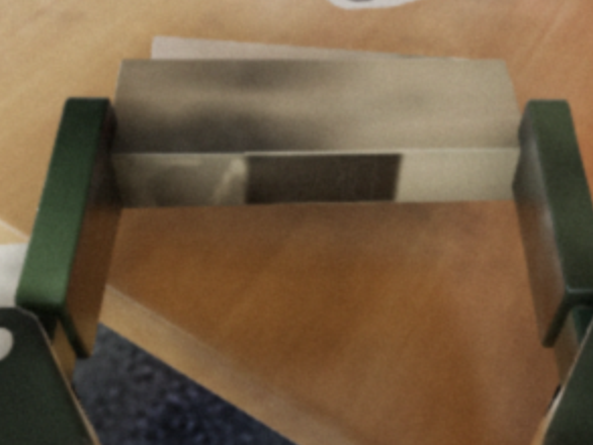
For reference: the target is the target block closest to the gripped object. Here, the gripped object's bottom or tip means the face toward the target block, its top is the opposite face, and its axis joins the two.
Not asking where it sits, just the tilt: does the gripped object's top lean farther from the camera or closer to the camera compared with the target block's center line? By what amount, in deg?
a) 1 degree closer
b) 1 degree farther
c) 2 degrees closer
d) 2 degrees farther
c
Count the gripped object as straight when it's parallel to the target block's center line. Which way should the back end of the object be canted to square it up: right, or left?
It should be canted right.
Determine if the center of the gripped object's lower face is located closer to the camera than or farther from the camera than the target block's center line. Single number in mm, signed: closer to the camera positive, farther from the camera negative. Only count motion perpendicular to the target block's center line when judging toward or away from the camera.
28.3
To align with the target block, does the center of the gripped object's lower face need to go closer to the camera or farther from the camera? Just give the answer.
farther
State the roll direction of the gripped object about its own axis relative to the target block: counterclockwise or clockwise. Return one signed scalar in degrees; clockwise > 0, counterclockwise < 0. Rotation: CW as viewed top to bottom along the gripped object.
-1
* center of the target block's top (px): (319, 81)
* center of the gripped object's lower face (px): (317, 155)
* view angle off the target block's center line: 48 degrees
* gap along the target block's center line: 6.2 mm
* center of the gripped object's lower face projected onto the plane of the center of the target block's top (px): (313, 177)
